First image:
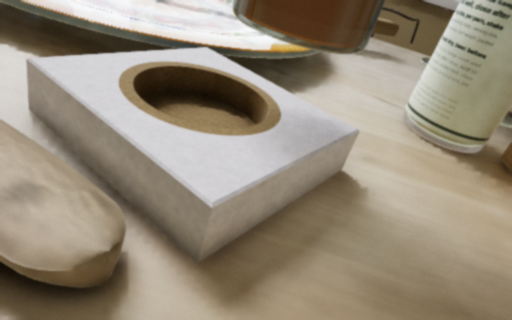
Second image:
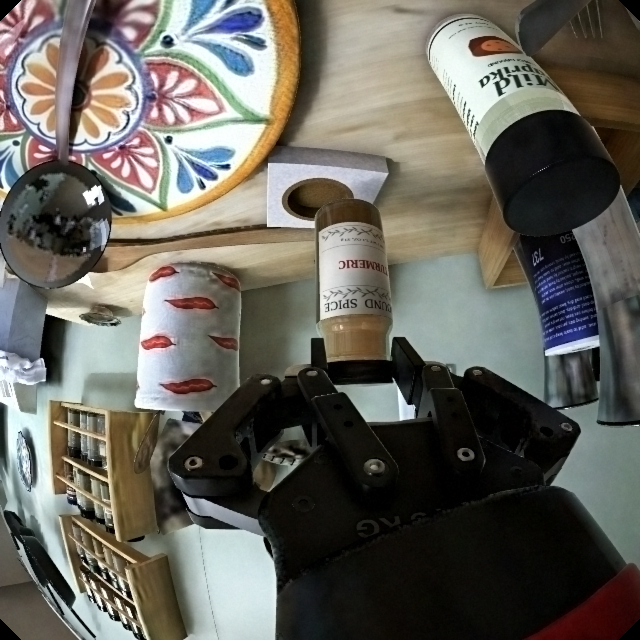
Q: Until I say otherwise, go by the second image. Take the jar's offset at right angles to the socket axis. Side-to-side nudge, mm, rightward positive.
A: -21 mm
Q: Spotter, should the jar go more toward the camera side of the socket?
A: No
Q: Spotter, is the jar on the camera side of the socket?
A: Yes
